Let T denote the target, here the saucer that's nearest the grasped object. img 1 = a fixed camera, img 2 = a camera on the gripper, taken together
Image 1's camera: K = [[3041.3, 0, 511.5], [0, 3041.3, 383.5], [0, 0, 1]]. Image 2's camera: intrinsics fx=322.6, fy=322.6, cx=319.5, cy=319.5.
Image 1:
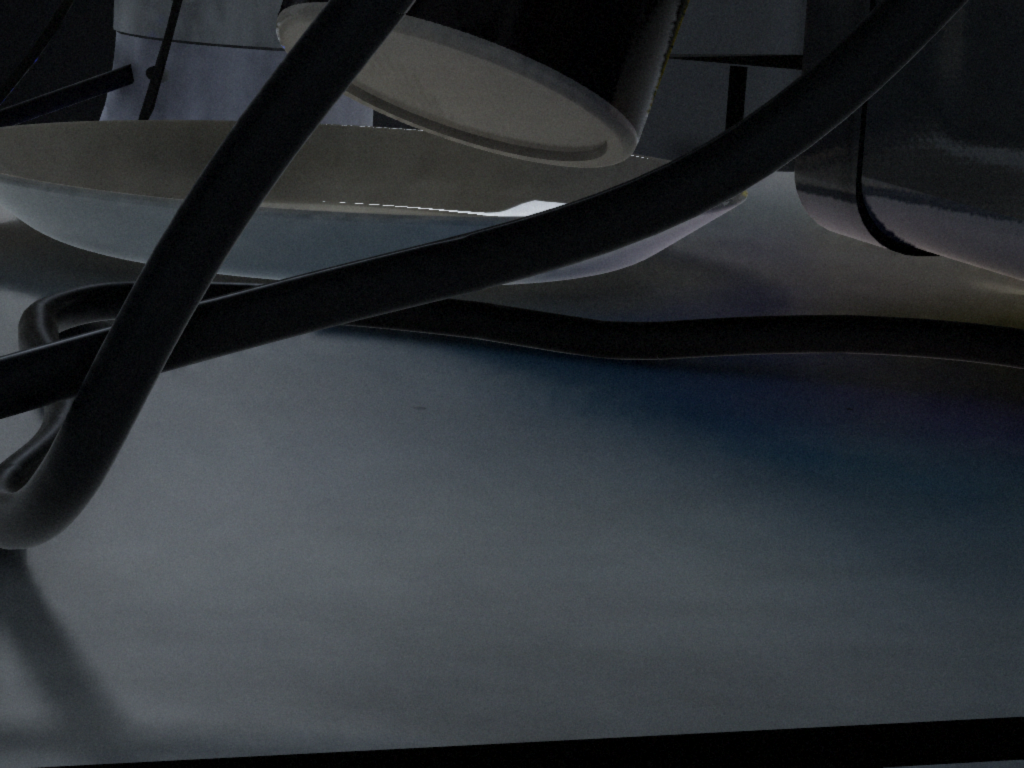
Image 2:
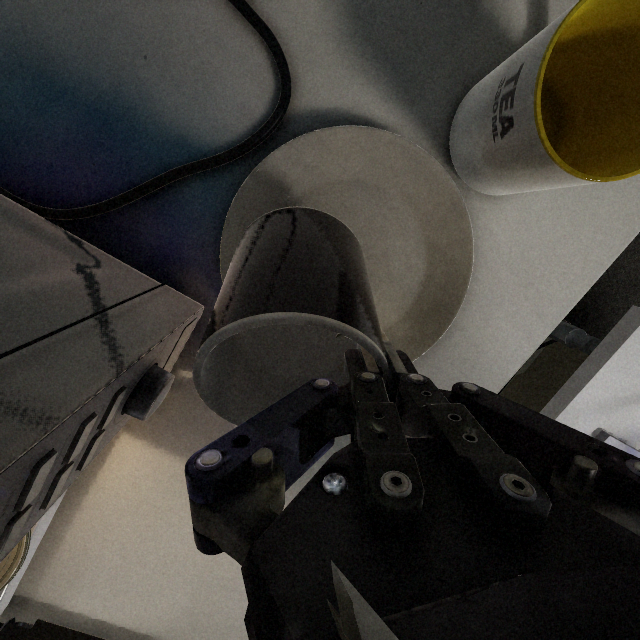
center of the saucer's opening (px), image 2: [347, 269]
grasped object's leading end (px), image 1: [451, 97]
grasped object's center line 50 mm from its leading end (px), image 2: [297, 314]
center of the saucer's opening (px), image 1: [344, 163]
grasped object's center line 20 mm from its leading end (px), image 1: [479, 16]
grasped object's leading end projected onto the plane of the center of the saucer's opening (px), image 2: [301, 262]

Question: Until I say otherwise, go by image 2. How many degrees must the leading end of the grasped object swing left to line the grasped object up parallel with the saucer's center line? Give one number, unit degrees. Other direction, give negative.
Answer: 1

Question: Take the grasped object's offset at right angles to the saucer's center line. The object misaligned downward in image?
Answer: No
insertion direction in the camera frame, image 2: [-0.03, -0.30, 0.95]
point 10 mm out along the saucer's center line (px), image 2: [349, 271]
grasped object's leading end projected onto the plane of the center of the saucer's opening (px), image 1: [446, 180]
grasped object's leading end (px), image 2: [300, 266]
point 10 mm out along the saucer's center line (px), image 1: [346, 120]

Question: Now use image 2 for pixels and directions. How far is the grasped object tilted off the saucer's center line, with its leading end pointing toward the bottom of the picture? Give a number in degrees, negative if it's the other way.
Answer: -25

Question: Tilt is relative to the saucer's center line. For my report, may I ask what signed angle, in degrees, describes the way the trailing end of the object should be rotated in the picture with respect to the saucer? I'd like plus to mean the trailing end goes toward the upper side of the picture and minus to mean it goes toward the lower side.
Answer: +25°

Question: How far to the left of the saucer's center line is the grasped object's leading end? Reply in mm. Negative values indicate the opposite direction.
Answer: 34

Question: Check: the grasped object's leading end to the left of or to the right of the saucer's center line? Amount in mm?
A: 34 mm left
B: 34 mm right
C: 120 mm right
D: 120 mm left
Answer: A
